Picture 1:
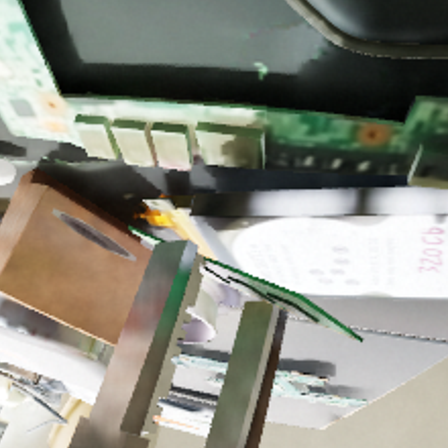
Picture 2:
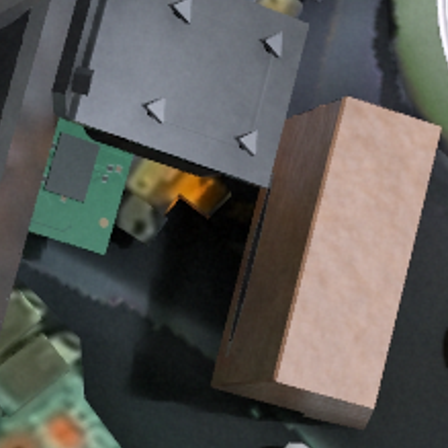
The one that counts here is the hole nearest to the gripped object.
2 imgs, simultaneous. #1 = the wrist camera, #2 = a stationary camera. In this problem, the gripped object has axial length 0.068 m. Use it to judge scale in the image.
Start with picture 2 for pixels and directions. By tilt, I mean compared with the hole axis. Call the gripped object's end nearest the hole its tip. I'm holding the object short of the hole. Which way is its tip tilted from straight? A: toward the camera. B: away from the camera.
B
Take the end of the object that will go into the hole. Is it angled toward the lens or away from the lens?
Away from the lens
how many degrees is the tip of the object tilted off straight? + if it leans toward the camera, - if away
-3.3°
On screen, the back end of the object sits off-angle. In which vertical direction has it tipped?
Up
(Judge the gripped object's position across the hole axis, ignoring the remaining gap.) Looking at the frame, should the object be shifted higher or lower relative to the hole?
Lower
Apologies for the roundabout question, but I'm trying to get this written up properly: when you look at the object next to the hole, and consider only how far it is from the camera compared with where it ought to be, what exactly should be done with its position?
Move it closer to the camera
